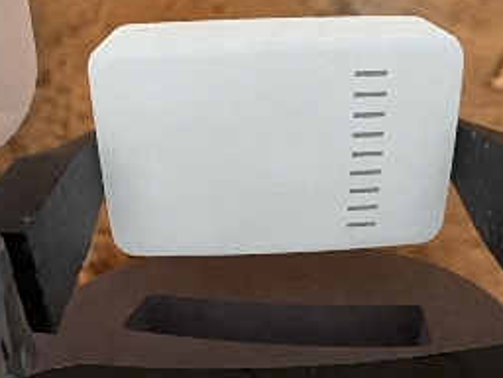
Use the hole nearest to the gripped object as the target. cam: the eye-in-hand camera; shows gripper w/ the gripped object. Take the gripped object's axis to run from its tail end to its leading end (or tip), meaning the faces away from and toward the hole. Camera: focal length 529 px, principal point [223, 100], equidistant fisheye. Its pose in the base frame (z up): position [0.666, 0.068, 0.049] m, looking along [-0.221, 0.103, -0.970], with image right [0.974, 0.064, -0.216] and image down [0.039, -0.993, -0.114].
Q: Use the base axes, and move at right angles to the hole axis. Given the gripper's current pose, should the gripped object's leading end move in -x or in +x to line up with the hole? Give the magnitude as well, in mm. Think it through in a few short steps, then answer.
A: Move right ≈ -0.3 mm, along [0.99, 0.07, -0.12]
Move away from the camera ≈ 0.6 mm, along [-0.13, 0.19, -0.97]
x: -0.3 × 0.99 + 0.6 × -0.13 = -0.4 mm
Final answer: -x, 0.4 mm
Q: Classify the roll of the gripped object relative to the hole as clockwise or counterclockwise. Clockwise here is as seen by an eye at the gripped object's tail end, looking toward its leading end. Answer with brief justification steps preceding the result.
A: Across its leading end, its midline runs from [129, 234] to [421, 221]
Matched to the hole, that would run from [136, 219] to [427, 237]
So it's rolled about 11° counterclockwise
Final answer: counterclockwise
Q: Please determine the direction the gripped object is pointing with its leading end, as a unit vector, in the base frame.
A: [0.01, -0.90, -0.44]
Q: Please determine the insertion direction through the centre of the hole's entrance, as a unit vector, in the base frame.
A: [0.05, -0.98, -0.20]
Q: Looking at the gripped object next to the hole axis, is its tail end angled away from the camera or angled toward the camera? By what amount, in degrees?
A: toward, 15°
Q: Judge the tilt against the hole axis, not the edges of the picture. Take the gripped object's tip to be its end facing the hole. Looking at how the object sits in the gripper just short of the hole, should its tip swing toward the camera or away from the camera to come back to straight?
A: Its tip should swing 15° toward the camera.
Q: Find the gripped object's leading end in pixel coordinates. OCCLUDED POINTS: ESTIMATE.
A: [277, 231]
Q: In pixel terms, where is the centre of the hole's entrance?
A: [276, 322]
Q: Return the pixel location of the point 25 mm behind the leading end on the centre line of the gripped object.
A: [278, 140]
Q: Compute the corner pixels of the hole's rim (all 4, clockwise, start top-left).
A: [148, 293], [421, 304], [433, 346], [118, 328]
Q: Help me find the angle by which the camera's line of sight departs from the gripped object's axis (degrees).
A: 56°
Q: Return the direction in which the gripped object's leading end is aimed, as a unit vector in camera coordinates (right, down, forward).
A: [0.04, 0.94, 0.33]
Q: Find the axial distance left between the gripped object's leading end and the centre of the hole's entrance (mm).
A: 26.7 mm
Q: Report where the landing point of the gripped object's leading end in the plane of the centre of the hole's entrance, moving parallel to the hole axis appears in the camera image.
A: [277, 323]
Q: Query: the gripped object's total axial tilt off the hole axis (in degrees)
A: 15°
